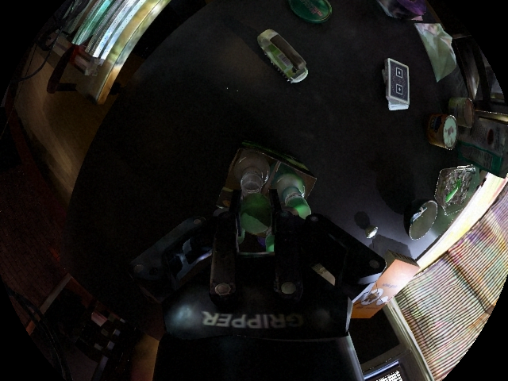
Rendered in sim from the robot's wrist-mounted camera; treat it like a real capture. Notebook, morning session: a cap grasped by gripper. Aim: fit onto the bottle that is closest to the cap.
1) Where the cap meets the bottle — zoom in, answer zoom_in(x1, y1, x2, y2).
zoom_in(200, 160, 300, 260)
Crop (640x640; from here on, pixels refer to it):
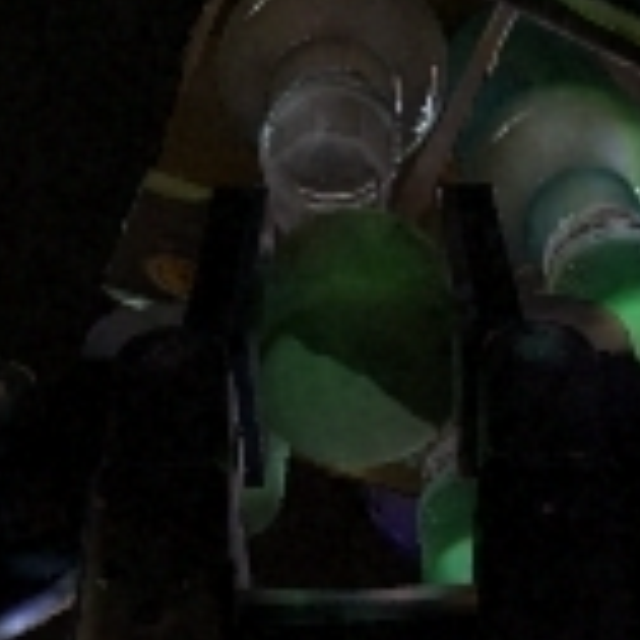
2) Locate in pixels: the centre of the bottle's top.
(327, 192)
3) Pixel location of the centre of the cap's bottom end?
(355, 288)
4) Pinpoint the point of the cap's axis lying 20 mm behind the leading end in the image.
(356, 375)
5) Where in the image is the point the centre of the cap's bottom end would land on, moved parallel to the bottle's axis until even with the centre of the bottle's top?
(354, 204)
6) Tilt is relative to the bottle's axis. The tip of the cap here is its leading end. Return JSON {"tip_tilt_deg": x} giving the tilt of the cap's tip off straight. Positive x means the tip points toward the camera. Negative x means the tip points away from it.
{"tip_tilt_deg": 4}
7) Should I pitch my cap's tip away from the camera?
Yes.
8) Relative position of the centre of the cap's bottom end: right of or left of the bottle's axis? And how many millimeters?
right, 4.3 mm
